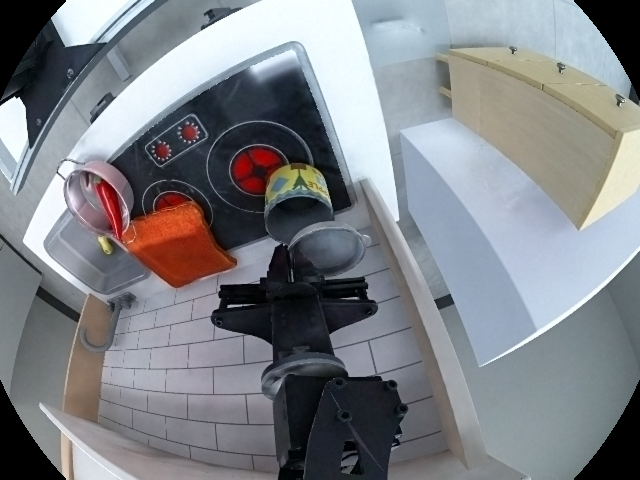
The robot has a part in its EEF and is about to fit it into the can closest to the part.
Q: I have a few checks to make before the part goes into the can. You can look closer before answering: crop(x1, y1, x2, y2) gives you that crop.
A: crop(240, 150, 430, 340)
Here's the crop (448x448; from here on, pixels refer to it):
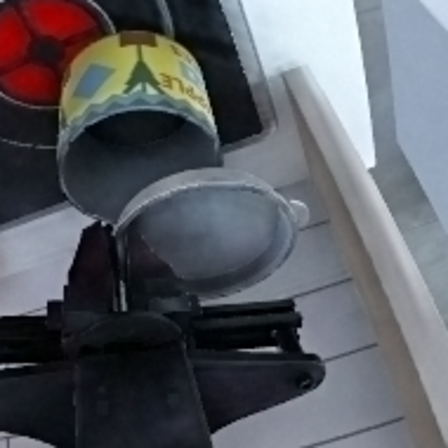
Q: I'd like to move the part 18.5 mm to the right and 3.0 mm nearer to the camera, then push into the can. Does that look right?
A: Not yet. That move goes the wrong way. Move the part 18.5 mm to the left and 3.0 mm nearer to the camera. Then push it straight in.
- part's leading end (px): (200, 227)
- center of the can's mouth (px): (140, 172)
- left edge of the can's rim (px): (64, 183)
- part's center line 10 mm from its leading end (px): (205, 250)
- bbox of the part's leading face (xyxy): [117, 167, 281, 276]
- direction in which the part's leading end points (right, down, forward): [-0.13, -0.75, 0.65]
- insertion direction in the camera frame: [-0.13, -0.74, 0.66]
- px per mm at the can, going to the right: 2.7
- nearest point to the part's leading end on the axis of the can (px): (146, 230)
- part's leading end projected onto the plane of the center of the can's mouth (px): (189, 170)
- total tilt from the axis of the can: 1°
